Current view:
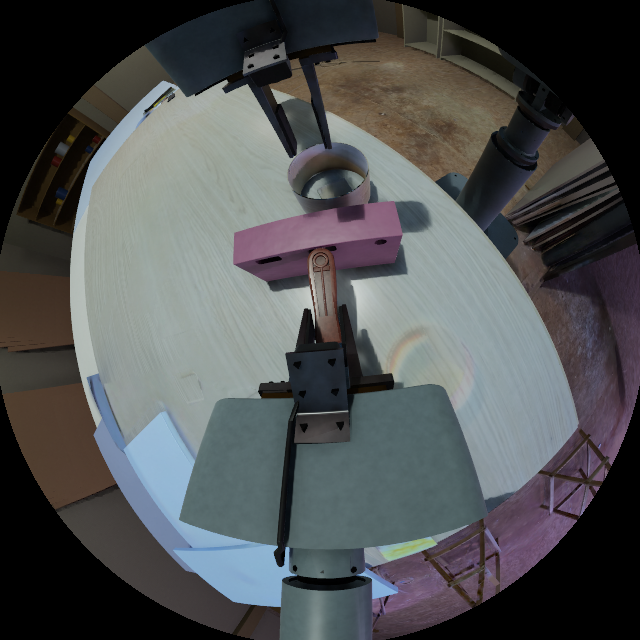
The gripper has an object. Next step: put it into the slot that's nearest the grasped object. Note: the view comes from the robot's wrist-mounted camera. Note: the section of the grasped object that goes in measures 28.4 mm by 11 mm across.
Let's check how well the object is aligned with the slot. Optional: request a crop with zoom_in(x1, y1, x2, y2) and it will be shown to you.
zoom_in(270, 210, 390, 330)
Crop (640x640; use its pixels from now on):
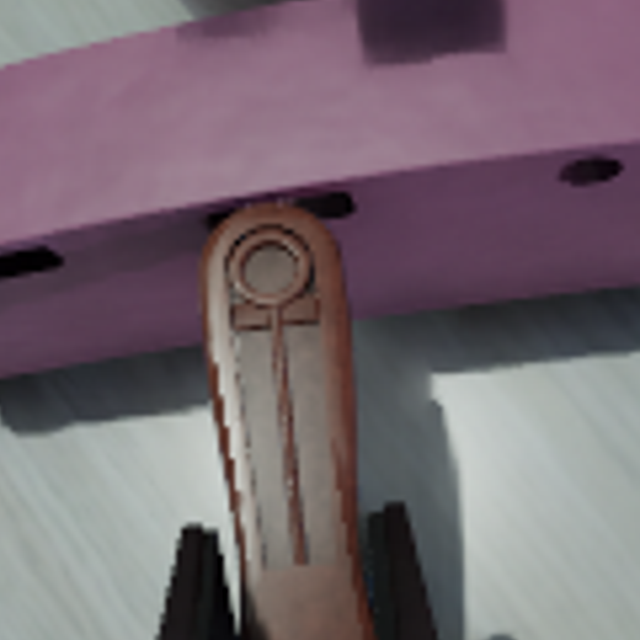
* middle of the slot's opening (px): [278, 214]
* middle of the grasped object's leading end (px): [265, 209]
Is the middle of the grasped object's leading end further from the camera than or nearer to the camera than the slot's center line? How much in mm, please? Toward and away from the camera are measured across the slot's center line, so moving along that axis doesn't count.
Hard to tell from this view: somewhere between 13 mm nearer and 1 mm nearer. I'd look again from closer, or from another side.
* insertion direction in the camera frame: [-0.09, -0.99, 0.10]
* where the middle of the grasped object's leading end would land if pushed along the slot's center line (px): [264, 208]
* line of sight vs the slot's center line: 67°
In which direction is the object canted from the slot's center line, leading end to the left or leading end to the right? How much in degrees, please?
0°
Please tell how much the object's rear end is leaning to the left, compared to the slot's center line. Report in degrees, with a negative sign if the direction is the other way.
0
